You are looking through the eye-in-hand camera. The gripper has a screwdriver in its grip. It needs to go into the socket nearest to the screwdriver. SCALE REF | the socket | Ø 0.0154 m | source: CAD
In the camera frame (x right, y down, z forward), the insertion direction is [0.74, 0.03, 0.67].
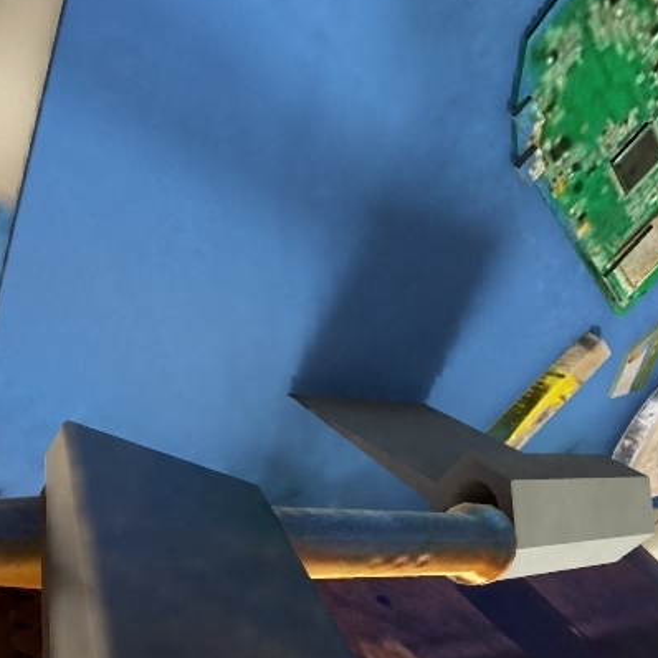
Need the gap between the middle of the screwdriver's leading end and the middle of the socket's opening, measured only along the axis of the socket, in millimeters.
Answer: 2

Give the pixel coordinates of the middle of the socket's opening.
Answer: (470, 517)

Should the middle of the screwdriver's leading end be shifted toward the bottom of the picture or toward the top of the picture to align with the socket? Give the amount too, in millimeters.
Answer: 5 mm up

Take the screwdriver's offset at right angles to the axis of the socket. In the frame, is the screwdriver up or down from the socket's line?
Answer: It's down from the line in the frame.

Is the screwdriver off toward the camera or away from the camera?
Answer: toward the camera

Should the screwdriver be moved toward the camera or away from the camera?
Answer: away from the camera

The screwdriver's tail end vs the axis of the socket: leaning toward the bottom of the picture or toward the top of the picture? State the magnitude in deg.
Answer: 3.3° up

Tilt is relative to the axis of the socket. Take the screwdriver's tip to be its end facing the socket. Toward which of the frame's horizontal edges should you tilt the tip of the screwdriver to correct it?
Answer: Toward the top edge

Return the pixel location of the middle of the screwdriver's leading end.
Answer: (484, 543)

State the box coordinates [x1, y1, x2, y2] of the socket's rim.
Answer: [442, 478, 500, 557]

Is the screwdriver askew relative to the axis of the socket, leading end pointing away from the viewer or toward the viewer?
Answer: away

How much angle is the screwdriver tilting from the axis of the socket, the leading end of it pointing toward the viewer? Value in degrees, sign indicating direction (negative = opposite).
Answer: -13.6

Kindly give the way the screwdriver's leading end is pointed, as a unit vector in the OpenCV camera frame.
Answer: [0.57, 0.13, 0.81]

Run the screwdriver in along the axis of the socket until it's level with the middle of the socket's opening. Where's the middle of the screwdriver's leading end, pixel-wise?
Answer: (492, 542)

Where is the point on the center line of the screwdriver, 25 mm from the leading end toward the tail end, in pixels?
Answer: (413, 543)
